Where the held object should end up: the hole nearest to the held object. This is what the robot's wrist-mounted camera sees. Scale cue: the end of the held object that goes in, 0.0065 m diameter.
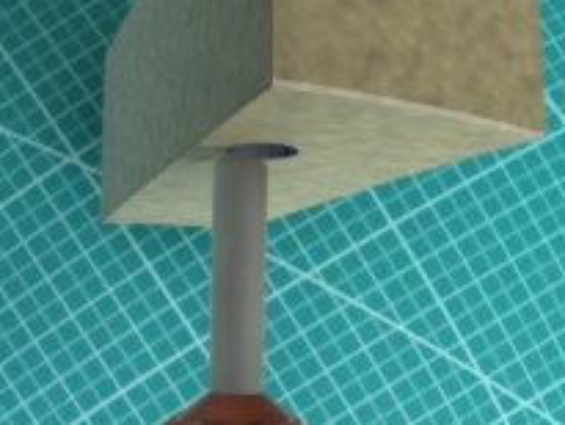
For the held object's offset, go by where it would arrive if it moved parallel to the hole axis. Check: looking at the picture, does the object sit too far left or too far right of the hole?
Too far left
